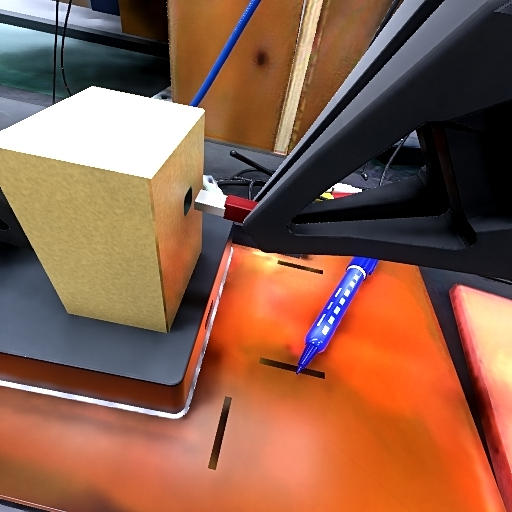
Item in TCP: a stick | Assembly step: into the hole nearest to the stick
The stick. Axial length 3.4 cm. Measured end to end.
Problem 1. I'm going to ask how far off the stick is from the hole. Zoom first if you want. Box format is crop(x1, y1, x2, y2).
crop(160, 140, 270, 250)
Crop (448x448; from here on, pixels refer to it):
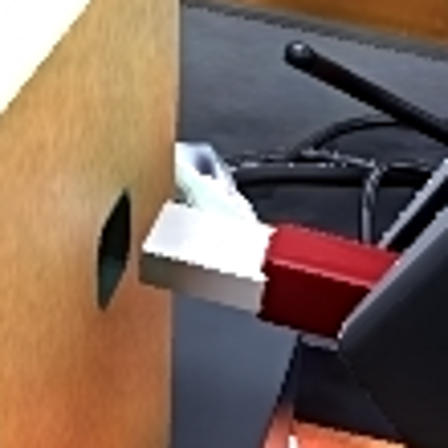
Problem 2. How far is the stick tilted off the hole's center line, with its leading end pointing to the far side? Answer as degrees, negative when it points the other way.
-2
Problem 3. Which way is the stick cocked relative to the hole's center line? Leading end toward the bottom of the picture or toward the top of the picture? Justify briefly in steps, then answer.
Leading end at (151, 240)
10 mm back along its center line: (266, 270)
If it were straight, that would be at (267, 264)
The difference has a component of 6.2 px toward the bottom of the picture
At about 11.84 px/mm, that's 6.2 / 11.84 = 0.5 mm
Its tail end leans asin(0.5 / 10) = 3° that way, so its leading end points toward the top of the picture
=> up
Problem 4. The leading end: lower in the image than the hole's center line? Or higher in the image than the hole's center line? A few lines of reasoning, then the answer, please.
Leading end at (151, 240), hole at (114, 249)
Gap along the axis ≈ 2.5 mm
Pushed straight in, it lands at (123, 234)
Its miss has a component of 15.7 px toward the top of the picture
Scale that way ≈ 11.99 px/mm
Offset = 15.7 / 11.99 = 1.3 mm
=> higher
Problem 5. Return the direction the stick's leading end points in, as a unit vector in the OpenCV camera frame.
[-0.97, -0.24, -0.05]
